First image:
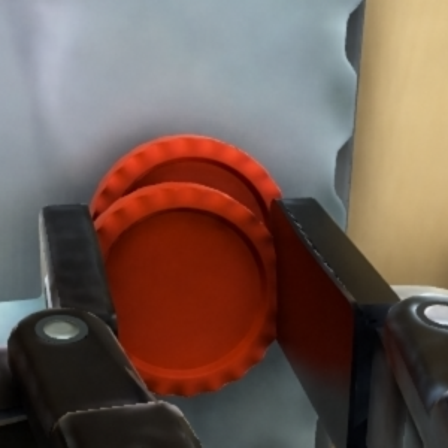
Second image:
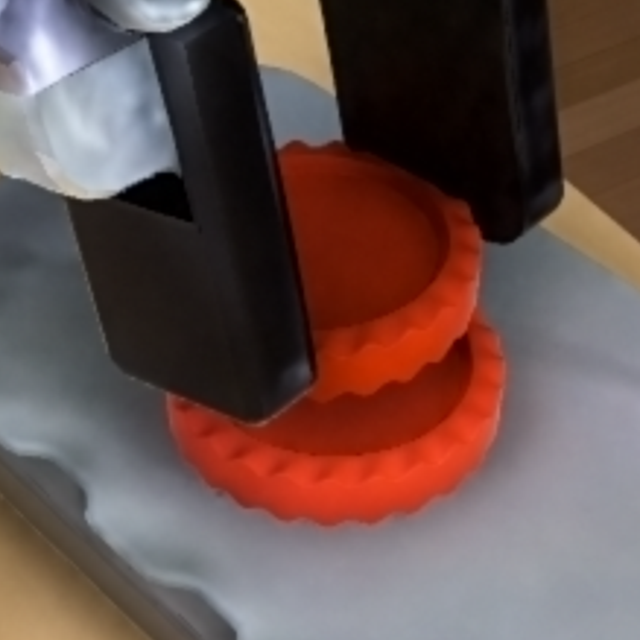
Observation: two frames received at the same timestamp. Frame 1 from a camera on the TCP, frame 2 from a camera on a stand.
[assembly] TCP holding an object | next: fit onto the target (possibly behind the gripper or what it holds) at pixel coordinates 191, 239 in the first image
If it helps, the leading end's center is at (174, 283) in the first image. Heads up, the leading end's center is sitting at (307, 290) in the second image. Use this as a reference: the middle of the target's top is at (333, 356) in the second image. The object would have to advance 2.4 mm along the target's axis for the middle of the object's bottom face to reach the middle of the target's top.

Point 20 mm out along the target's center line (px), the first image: (219, 264)
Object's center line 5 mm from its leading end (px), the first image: (180, 291)
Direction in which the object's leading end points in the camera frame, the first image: [-0.02, -0.06, 1.00]
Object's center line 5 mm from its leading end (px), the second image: (308, 249)
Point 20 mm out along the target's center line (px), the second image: (341, 185)
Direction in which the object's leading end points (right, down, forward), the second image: [0.08, 0.65, 0.75]
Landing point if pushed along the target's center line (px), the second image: (307, 309)
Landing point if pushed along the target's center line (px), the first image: (171, 280)
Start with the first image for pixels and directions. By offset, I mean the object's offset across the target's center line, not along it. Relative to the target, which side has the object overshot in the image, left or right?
Left
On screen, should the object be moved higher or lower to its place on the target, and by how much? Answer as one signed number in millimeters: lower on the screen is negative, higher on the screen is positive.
+6 mm
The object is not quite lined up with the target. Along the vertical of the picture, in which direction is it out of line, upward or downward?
Downward
